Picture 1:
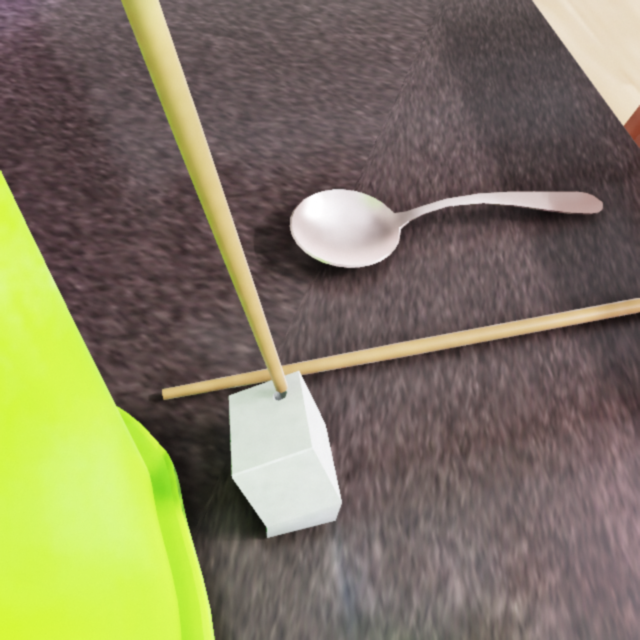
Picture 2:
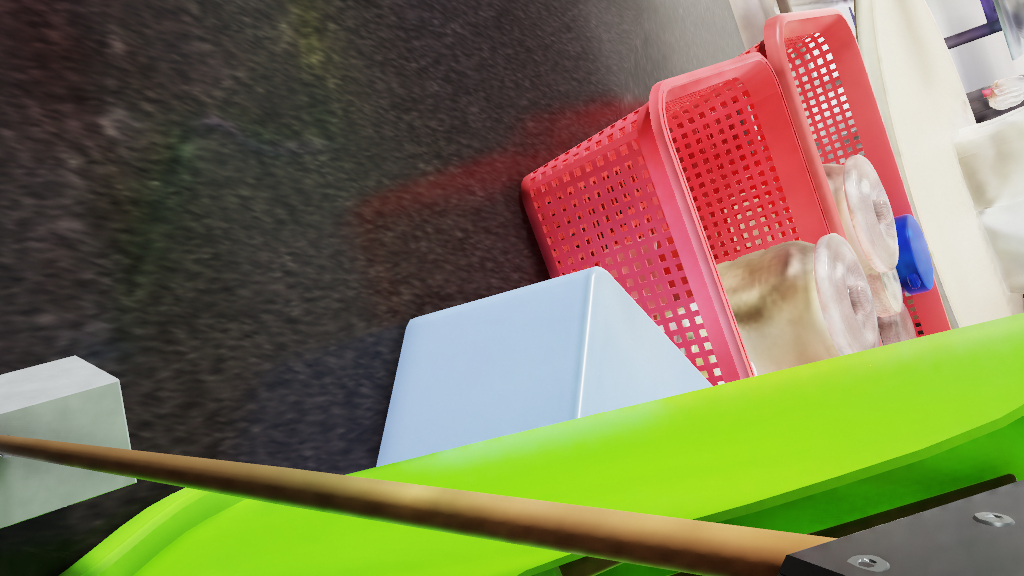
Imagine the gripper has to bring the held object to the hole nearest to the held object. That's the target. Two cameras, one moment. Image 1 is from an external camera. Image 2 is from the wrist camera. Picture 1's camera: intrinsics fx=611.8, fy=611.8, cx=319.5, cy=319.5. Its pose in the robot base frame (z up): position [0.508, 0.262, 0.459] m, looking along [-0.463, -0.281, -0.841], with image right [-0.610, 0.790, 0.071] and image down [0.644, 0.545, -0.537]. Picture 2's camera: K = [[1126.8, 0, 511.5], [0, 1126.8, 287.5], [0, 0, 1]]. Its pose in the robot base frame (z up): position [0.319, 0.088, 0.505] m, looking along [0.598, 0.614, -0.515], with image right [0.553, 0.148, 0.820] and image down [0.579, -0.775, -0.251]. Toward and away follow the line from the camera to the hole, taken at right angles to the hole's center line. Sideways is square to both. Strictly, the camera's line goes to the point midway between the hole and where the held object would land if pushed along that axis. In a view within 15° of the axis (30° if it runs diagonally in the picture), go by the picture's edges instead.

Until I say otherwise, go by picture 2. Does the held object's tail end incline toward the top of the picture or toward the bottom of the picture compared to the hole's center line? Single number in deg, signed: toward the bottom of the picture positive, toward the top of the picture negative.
-8

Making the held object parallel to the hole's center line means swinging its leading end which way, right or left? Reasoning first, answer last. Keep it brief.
Leading end at [3, 444]
50 mm back along its center line: [119, 461]
If it were straight, that would be at [80, 507]
The difference has a component of 45.0 px right
At about 5.04 px/mm, that's 45.0 / 5.04 = 8.9 mm
Its tail end leans asin(8.9 / 50) = 10° that way, so its leading end points left
Answer: right

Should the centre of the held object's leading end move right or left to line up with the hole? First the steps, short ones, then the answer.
Leading end at [3, 444], hole at [7, 446]
Gap along the axis ≈ 1.7 mm
Pushed straight in, it lands at [0, 442]
Its miss has a component of 6.5 px left
Scale that way ≈ 4.55 px/mm
Offset = 6.5 / 4.55 = 1.4 mm
Answer: right

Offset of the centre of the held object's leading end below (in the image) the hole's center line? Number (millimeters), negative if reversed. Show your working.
Leading end at [3, 444], hole at [7, 446]
Gap along the axis ≈ 1.7 mm
Pushed straight in, it lands at [0, 442]
Its miss has a component of 5.5 px toward the top of the picture
Scale that way ≈ 4.07 px/mm
Offset = 5.5 / 4.07 = 1.4 mm
Answer: -1.4

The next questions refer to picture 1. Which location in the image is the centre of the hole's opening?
[279, 394]

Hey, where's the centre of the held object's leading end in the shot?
[281, 387]

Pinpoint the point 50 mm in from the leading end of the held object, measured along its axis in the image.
[246, 292]

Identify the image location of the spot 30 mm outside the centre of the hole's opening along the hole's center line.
[247, 334]

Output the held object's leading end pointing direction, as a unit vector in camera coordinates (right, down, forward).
[0.16, 0.64, 0.75]

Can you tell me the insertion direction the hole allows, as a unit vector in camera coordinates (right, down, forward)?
[0.32, 0.73, 0.60]

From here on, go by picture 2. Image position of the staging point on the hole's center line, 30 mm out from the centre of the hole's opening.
[51, 482]

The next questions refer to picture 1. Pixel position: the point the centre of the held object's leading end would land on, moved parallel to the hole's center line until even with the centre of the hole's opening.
[283, 390]

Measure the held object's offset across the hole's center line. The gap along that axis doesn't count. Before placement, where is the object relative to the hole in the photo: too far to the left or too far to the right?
It's too far to the right.

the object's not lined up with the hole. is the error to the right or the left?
to the right

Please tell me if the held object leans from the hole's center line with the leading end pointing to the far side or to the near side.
far side

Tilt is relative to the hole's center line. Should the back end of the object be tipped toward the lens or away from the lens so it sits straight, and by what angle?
Away from the lens, 13°
